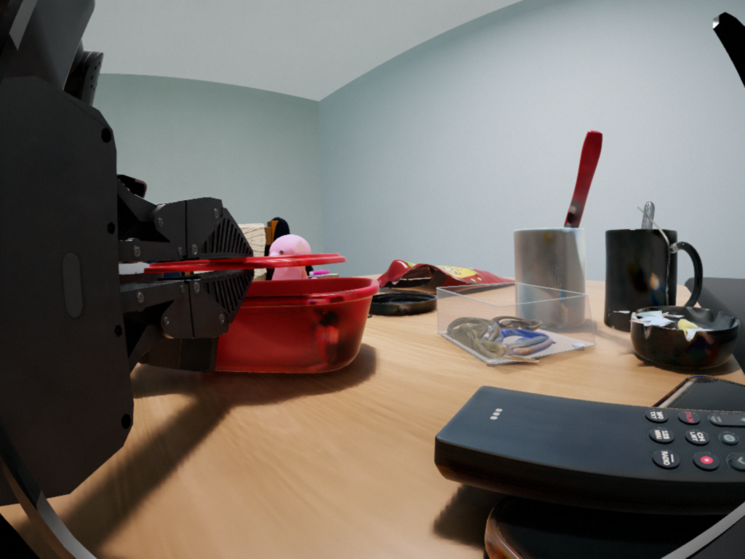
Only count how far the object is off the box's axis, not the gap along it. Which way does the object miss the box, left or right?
left

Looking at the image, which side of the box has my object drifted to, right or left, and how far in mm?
Left, 23.1 mm
